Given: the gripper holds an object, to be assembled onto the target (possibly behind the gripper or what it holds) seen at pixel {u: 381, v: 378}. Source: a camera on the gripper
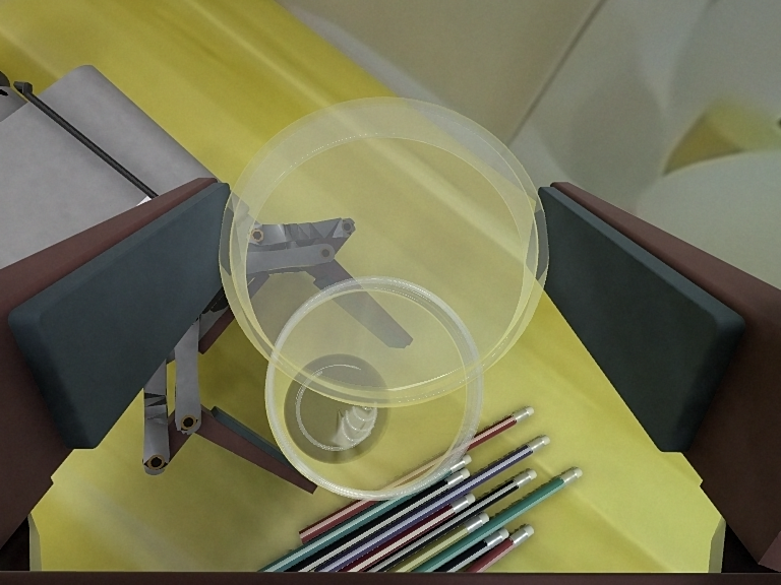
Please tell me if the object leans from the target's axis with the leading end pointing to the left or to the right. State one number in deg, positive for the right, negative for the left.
11

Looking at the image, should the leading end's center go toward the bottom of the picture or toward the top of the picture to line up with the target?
down

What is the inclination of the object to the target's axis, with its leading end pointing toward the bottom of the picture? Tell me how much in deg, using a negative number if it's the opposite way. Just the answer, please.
-2

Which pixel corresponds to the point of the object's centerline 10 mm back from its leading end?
(384, 240)

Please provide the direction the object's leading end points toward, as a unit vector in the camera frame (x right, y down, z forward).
[0.00, 0.28, 0.96]

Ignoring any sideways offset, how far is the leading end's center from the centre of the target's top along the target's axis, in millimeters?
Can't tell exactly when looking along the axis: probably 20 to 34 mm. A side view would settle it.

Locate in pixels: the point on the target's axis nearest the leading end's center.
(404, 363)

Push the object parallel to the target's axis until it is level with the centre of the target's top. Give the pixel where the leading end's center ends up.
(366, 295)
